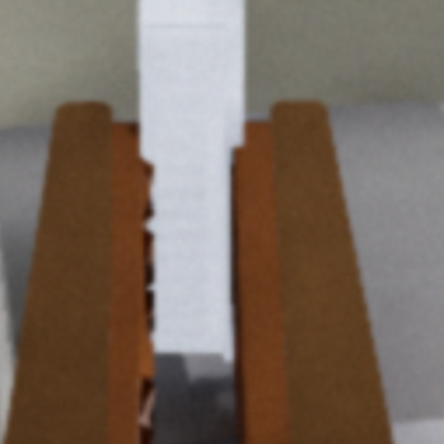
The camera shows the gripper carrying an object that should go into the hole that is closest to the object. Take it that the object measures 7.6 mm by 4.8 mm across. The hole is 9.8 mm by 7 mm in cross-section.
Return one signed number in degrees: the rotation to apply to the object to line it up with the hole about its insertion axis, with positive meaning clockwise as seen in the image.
-9
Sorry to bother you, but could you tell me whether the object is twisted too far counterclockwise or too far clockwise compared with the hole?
Clockwise
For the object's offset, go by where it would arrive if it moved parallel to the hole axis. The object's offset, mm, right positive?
-4 mm
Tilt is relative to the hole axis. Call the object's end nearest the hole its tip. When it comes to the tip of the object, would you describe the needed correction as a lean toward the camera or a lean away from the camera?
Toward
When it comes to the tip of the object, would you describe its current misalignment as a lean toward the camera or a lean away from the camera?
Away
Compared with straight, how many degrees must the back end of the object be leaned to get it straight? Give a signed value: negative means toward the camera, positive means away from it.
+7°
